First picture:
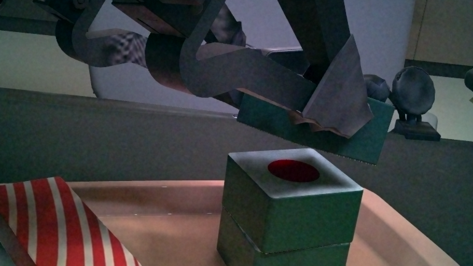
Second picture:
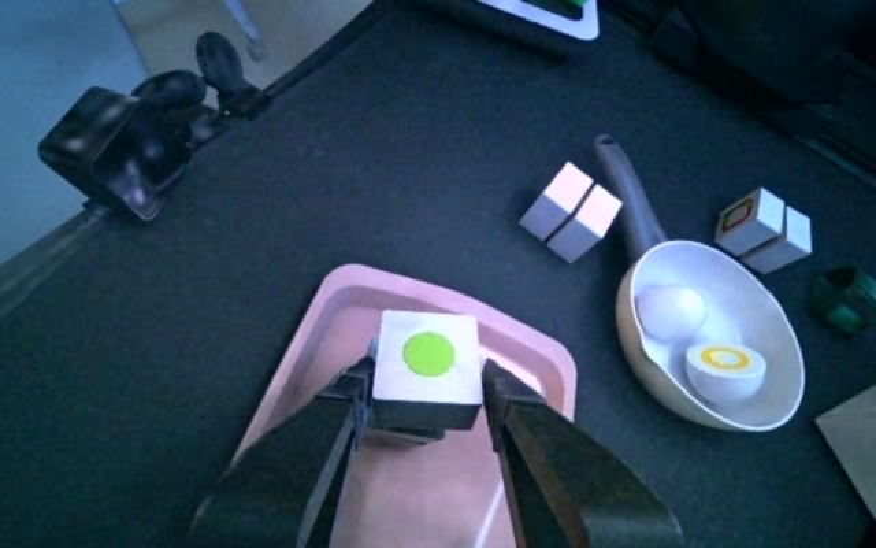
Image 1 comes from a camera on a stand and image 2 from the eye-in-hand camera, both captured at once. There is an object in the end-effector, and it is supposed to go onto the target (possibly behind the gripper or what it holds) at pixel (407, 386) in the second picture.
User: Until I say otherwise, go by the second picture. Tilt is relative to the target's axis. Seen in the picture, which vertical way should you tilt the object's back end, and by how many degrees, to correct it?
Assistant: Down, 18°
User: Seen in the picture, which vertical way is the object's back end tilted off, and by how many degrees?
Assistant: Up, 18°
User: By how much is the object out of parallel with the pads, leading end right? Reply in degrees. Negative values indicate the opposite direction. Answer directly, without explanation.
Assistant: 0
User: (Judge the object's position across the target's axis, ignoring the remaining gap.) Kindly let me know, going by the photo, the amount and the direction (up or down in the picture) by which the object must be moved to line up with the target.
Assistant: Up, 0.8 mm
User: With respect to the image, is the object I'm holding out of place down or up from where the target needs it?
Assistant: down
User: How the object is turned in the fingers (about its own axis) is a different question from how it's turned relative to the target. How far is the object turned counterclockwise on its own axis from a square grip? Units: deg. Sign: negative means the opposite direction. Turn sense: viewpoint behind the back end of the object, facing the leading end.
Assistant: 0
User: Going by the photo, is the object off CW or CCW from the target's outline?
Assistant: It's off 4° CCW.
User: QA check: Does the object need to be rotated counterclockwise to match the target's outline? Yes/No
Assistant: No
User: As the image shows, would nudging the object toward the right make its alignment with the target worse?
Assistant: Yes
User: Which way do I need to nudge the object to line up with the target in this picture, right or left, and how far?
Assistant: Left, 4.2 mm
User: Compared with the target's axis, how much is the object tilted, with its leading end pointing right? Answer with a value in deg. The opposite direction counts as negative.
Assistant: 9
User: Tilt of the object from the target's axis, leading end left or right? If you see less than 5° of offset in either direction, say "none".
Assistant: Right
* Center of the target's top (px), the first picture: (293, 169)
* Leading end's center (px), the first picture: (304, 144)
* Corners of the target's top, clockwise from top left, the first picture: (225, 151), (312, 146), (366, 189), (270, 198)
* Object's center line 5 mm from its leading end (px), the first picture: (308, 130)
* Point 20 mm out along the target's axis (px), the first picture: (302, 117)
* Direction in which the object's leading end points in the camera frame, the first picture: [-0.30, 0.95, 0.06]
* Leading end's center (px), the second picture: (424, 383)
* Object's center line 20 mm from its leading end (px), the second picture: (428, 355)
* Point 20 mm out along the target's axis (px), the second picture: (418, 376)
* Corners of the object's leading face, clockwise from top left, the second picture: (381, 340), (468, 346), (473, 432), (371, 427)
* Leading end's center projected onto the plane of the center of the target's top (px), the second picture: (417, 388)
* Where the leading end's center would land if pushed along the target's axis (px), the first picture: (298, 175)
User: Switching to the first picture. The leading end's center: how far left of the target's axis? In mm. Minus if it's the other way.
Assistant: -2.0
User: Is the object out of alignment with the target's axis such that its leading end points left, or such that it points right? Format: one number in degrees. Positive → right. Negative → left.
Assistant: -8
